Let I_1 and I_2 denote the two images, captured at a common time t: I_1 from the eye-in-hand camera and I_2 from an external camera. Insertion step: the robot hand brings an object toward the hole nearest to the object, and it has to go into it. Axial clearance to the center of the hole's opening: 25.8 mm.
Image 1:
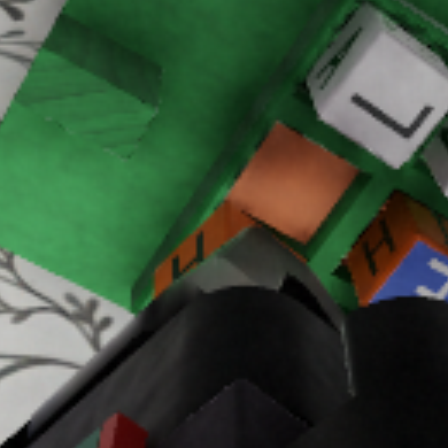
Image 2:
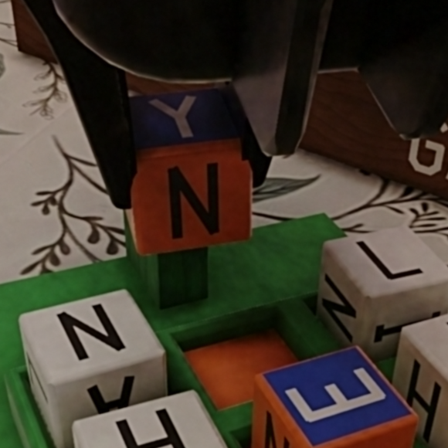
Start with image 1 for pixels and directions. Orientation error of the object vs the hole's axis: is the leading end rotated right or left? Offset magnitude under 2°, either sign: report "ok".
ok
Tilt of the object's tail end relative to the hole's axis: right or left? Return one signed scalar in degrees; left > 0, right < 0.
0
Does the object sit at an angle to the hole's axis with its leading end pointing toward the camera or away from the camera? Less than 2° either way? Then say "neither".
toward
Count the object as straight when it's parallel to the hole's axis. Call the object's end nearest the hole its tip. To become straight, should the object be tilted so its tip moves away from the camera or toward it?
It should be tilted so its tip moves away from the camera.
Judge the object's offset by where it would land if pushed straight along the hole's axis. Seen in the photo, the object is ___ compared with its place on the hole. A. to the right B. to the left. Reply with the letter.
B
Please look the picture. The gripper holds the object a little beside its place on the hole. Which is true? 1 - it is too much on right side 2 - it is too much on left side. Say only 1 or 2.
2
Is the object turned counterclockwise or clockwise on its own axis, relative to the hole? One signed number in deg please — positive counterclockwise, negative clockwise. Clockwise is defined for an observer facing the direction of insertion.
-10
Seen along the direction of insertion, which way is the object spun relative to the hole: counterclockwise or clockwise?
It's spun clockwise.
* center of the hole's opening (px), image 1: (293, 193)
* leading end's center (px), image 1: (230, 265)
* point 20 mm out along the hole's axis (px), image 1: (304, 241)
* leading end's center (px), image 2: (184, 219)
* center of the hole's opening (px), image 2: (249, 353)
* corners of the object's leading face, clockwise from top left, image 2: (120, 196), (226, 182), (253, 243), (138, 259)
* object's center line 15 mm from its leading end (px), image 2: (180, 144)
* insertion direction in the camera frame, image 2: [-0.05, 0.77, 0.64]
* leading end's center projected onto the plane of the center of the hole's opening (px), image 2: (187, 331)
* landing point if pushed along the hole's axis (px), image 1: (225, 200)
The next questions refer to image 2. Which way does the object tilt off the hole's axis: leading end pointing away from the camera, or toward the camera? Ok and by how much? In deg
3° away
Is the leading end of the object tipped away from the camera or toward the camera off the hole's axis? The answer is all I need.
away
